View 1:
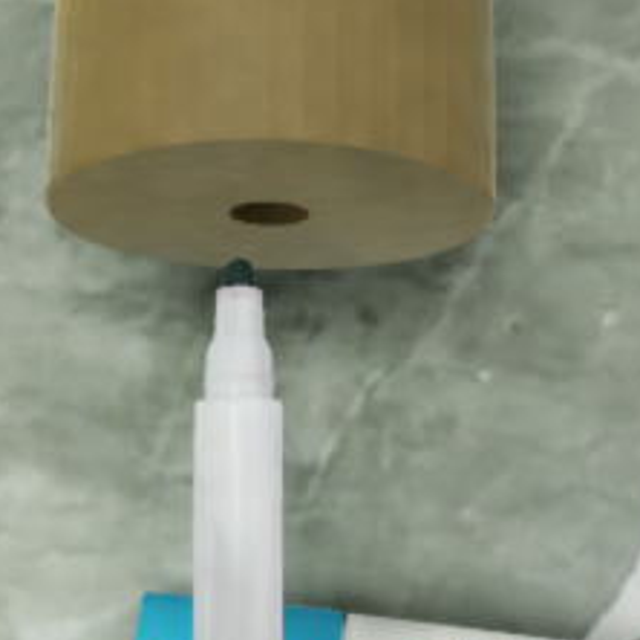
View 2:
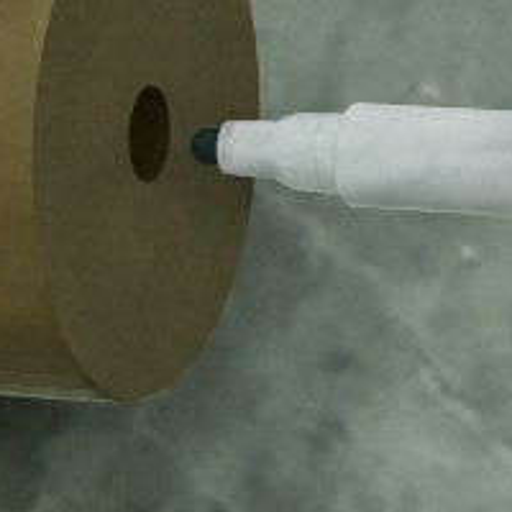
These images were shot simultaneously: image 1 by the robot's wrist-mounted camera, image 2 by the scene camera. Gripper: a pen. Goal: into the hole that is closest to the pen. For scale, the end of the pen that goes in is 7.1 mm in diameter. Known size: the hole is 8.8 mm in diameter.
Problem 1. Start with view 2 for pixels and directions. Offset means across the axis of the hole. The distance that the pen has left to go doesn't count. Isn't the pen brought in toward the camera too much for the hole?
Yes
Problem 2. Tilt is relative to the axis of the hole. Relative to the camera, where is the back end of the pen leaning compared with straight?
Away from the camera
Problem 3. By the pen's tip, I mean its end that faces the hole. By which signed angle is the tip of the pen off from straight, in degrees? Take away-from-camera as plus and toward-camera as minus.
-2°
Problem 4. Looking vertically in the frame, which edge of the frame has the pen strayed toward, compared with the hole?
The bottom edge
